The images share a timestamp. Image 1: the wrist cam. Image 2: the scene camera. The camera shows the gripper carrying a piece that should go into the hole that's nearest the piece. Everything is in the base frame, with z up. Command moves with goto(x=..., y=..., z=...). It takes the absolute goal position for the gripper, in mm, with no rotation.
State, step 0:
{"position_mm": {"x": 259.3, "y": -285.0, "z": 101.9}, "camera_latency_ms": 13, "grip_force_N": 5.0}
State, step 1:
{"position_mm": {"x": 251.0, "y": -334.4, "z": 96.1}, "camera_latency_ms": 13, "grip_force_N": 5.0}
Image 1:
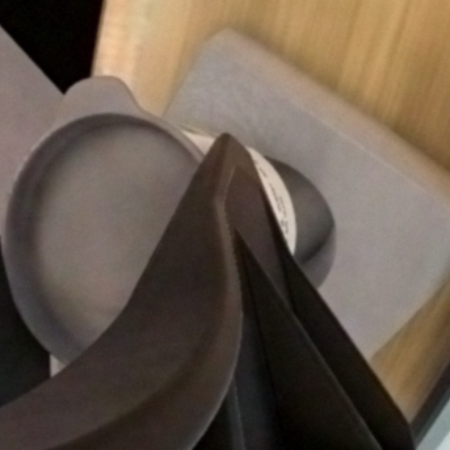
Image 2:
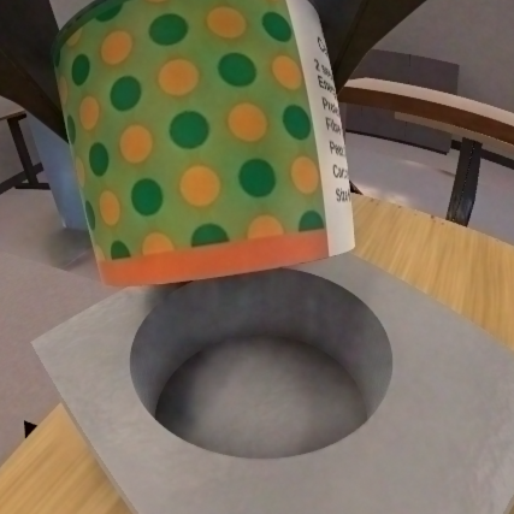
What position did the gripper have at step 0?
{"x": 259.3, "y": -285.0, "z": 101.9}
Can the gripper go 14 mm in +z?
goto(x=251.0, y=-334.4, z=110.1)
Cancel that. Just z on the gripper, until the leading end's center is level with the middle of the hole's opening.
goto(x=251.0, y=-334.4, z=81.0)
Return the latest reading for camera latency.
13 ms
